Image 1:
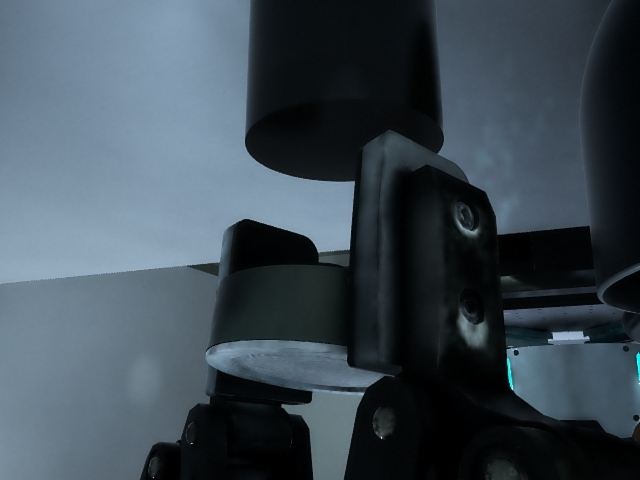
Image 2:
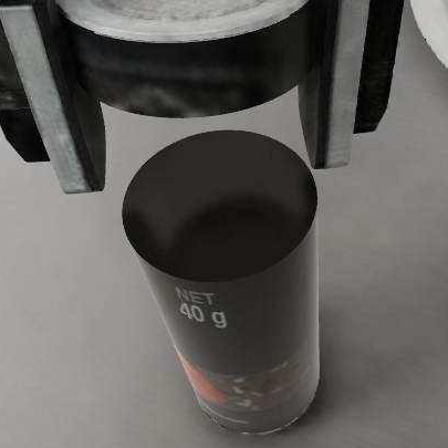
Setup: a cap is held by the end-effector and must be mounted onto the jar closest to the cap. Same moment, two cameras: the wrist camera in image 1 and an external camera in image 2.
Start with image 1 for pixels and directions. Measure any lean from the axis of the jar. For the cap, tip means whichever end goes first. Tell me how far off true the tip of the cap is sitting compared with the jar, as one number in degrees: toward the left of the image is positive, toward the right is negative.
-6°
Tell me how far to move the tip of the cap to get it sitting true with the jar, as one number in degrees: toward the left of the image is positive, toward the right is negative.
6°
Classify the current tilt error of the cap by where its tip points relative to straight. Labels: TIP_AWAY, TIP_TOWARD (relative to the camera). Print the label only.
TIP_AWAY
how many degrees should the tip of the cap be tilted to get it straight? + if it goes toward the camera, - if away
+9°
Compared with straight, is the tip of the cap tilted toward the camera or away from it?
The tip is tilted 9° away from the camera.
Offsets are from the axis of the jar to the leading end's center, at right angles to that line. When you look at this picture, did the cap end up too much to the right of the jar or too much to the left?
left
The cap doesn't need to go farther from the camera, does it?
Yes, it does.
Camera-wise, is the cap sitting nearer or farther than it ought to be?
nearer
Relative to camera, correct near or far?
Far
